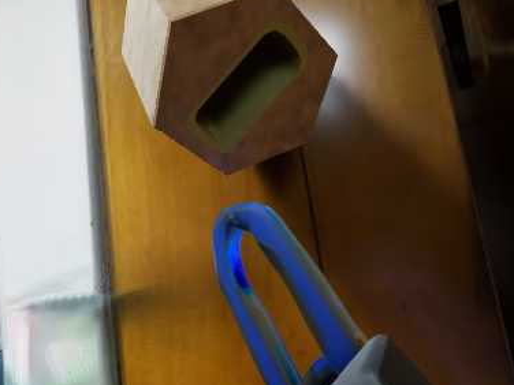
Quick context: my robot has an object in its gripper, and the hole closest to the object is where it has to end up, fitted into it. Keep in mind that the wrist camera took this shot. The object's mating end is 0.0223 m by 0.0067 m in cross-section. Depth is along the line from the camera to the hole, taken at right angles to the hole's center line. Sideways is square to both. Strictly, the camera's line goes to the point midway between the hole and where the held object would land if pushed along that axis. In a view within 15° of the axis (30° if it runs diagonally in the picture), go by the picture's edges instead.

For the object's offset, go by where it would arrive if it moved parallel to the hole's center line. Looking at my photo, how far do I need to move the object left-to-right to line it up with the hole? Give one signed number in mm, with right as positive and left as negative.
+19.1 mm
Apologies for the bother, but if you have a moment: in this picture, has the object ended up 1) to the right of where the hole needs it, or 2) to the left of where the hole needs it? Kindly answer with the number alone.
2
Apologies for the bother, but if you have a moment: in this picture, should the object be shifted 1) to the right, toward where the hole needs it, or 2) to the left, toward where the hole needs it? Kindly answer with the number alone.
1
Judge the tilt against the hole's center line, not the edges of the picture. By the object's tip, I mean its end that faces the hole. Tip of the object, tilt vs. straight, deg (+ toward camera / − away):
18.4°
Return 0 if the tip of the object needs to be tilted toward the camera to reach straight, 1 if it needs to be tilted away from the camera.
1
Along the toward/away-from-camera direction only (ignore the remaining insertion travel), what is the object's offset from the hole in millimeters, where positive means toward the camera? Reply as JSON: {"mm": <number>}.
{"mm": -18.6}
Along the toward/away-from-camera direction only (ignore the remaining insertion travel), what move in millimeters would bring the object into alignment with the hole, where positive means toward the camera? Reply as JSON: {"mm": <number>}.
{"mm": 18.6}
